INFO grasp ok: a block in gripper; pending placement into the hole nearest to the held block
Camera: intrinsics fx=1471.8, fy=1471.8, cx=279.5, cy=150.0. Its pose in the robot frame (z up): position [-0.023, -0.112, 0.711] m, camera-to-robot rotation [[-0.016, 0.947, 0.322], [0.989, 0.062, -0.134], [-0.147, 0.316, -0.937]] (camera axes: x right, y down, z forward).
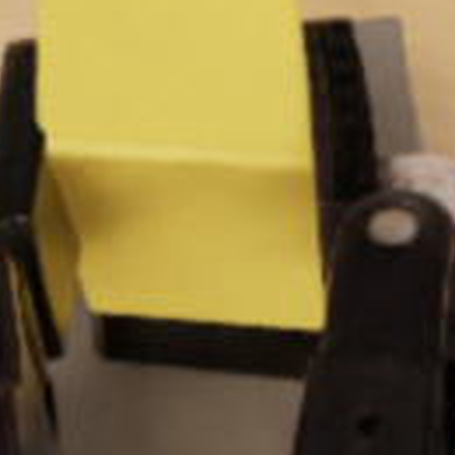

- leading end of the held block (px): (200, 221)
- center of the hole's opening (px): (208, 253)
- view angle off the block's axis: 33°
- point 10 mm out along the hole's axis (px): (205, 228)
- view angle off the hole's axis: 20°
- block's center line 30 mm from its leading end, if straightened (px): (186, 132)
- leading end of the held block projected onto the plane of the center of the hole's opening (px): (202, 232)
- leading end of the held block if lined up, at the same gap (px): (207, 243)
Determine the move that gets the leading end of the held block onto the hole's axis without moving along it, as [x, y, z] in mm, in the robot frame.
[2.4, 1.4, 2.1]
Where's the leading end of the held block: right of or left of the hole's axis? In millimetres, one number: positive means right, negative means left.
-1
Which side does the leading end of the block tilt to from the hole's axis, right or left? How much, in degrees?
right, 1°
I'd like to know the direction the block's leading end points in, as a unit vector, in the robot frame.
[0.80, -0.03, -0.60]
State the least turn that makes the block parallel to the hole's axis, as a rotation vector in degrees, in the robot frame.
[-2, 10, -3]
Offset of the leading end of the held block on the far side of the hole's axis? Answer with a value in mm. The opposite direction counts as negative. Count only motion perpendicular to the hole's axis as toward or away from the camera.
3
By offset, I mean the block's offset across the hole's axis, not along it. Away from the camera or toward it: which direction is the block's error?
Away from the camera.
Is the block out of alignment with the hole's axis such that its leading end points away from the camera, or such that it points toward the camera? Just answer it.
toward
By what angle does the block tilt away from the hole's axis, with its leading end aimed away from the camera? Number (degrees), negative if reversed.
-11
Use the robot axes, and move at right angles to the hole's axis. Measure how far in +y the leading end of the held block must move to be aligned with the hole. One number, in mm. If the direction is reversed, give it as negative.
1
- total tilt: 11°
